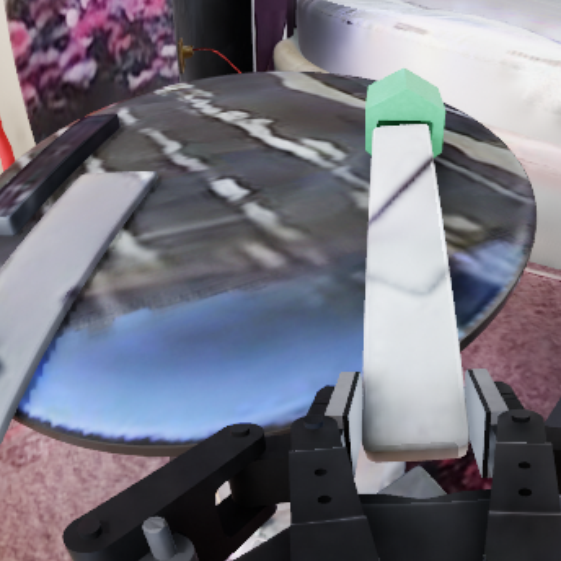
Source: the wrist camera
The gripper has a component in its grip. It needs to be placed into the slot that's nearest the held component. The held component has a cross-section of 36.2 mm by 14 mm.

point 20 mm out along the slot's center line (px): (405, 143)

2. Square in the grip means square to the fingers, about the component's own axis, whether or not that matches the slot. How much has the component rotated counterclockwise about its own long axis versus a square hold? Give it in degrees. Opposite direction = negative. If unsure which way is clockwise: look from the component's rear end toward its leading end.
3

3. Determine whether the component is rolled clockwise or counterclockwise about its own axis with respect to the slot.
counterclockwise
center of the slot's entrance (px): (404, 130)

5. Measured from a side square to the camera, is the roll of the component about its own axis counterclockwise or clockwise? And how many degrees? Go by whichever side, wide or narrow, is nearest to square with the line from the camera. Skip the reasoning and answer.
1 degree counterclockwise
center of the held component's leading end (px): (401, 133)
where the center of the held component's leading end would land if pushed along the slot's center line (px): (401, 130)

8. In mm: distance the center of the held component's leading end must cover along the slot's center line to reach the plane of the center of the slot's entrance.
Hard to tell from this far: about 0 to 8 mm. A closer look would help.
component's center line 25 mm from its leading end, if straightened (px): (402, 149)

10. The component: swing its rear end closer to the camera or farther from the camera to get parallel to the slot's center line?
closer

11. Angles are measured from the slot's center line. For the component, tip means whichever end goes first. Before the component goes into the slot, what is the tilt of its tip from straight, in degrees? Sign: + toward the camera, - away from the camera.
+5°
